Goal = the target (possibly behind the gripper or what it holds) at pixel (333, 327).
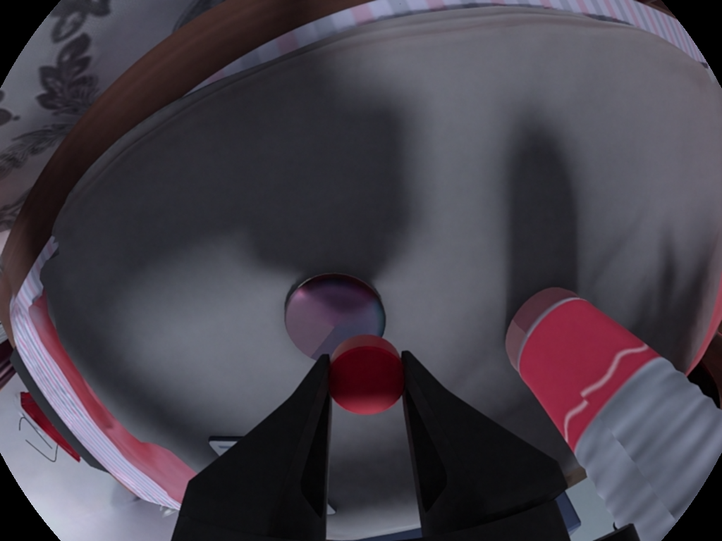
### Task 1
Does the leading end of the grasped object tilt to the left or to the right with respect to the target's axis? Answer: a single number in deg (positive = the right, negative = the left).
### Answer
1
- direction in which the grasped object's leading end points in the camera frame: [-0.01, -0.10, 1.00]
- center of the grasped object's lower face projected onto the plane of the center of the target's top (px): (363, 327)
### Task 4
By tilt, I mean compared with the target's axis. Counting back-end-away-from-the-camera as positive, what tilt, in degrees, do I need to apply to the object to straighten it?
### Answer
13 degrees
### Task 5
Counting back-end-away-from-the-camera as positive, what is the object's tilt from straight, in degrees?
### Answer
-13 degrees
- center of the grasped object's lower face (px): (365, 367)
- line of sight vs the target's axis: 31°
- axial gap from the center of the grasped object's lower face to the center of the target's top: 33 mm
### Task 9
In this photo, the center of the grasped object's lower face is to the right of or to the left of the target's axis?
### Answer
right
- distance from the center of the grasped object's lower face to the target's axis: 16 mm
